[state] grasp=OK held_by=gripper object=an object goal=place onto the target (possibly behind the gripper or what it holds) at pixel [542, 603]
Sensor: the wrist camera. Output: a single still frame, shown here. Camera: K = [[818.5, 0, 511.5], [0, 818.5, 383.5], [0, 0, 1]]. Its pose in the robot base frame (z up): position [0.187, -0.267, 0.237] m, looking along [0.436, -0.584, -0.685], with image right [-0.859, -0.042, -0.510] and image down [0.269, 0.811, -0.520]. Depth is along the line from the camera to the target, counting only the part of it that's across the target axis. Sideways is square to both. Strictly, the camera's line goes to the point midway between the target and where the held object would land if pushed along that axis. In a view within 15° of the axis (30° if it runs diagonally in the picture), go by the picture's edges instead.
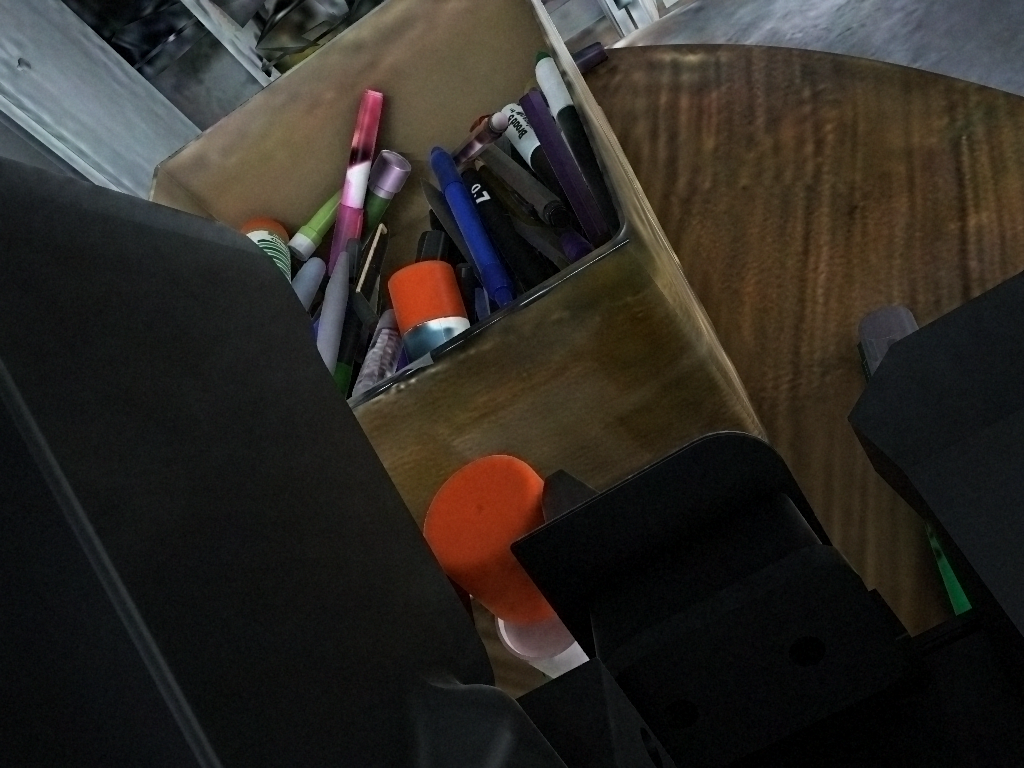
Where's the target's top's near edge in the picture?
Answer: [582, 633]
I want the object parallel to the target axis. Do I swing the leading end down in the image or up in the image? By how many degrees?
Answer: Up, 4°
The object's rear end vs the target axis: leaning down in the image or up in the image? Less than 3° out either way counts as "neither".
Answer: Up
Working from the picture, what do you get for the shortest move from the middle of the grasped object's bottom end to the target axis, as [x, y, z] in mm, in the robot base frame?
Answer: [-0.1, 7.2, 0.0]
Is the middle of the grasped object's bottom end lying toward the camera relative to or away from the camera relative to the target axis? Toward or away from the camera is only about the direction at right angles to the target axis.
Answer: Away
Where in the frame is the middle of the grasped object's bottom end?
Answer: [535, 565]
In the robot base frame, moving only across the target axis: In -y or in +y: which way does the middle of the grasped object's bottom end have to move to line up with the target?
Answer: +y
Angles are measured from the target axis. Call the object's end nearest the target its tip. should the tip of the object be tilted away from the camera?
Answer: yes
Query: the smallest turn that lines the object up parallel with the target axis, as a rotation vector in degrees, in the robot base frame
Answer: [-5, 1, 0]
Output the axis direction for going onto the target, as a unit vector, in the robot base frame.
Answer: [0.00, 0.00, -1.00]
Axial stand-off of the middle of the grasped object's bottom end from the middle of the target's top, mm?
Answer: 3 mm
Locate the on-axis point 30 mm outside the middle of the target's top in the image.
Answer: [460, 547]
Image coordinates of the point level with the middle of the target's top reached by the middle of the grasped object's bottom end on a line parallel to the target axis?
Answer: [542, 570]
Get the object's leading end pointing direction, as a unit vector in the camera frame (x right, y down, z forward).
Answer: [0.49, 0.59, 0.64]
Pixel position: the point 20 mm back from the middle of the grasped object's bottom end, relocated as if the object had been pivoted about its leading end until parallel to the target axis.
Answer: [483, 526]
